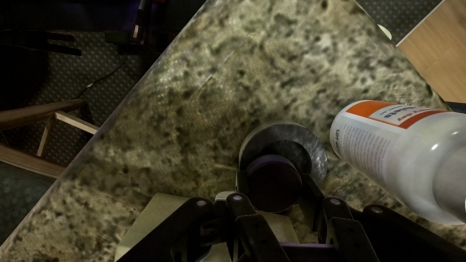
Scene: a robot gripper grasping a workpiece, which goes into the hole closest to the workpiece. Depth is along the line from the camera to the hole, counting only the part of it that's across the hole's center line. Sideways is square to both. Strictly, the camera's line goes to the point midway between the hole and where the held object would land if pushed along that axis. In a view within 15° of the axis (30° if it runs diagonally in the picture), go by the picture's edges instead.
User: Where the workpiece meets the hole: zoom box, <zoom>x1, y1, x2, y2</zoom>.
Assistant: <zoom>200, 110, 330, 240</zoom>
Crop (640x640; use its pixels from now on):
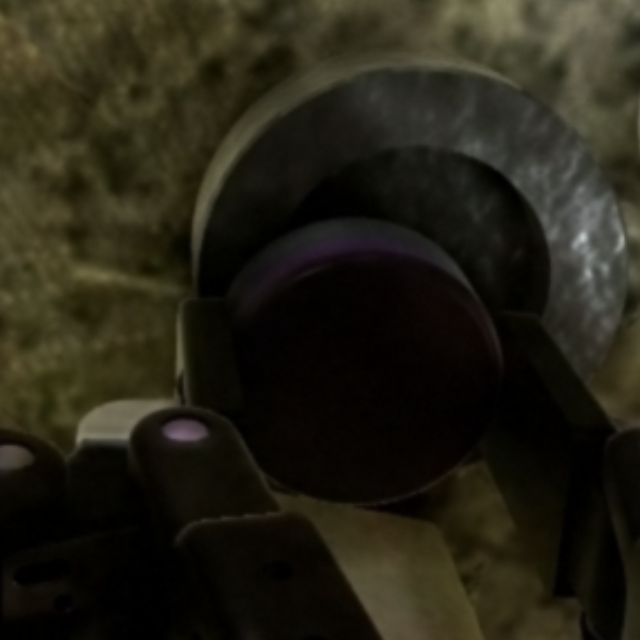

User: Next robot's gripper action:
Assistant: Tilt the workpiece's back end 4° to the near side, pivoting on its leading end. Move the workpiece 12.3 mm right and 4.1 mm to the near side. Then slide it straight in.
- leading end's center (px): x=346, y=340
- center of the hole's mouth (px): x=411, y=280
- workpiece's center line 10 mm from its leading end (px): x=358, y=373
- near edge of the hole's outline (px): x=357, y=158
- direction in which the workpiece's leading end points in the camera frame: [-0.02, -0.27, 0.96]
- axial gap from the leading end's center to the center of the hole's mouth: 1.4 mm
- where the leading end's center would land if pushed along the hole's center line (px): x=345, y=336
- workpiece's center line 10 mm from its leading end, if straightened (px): x=356, y=369
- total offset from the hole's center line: 13.0 mm
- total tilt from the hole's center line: 4°
